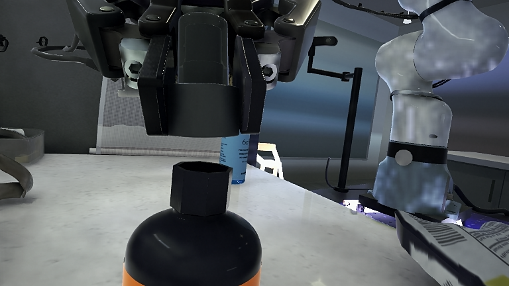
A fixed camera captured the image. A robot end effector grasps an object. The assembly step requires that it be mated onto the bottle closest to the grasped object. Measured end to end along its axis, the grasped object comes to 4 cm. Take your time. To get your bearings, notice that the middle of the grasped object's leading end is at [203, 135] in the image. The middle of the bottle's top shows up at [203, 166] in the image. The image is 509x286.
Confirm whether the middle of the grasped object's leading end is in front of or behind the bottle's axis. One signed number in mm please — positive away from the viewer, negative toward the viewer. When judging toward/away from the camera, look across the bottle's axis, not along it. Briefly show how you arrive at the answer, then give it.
Bottom at [203, 135], bottle at [203, 166]
Gap along the axis ≈ 10.7 mm
Pushed straight on, it lands at [200, 163]
Its miss has a component of 2.5 px away from the viewer
Scale that way ≈ 0.55 px/mm
Offset = 2.5 / 0.55 = 4.5 mm
Answer: 4.5
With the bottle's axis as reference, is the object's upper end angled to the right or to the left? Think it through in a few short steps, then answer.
Bottom at [203, 135]
30 mm back along its center line: [203, 49]
If it were straight, that would be at [211, 50]
The difference has a component of 7.7 px to the left
At about 2.91 px/mm, that's 7.7 / 2.91 = 2.6 mm
Its upper end leans asin(2.6 / 30) = 5° that way, so its bottom points to the right
Answer: Left
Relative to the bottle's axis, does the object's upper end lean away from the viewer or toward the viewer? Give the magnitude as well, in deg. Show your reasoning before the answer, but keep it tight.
Bottom at [203, 135]
30 mm back along its center line: [203, 49]
If it were straight, that would be at [211, 50]
The difference has a component of 0.4 px away from the viewer
At about 0.6 px/mm, that's 0.4 / 0.6 = 0.7 mm
Its upper end leans asin(0.7 / 30) = 1° that way, so its bottom points toward the viewer
Answer: Away, 1°
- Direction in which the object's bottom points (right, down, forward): [-0.02, 1.00, 0.10]
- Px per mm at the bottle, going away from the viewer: 0.6
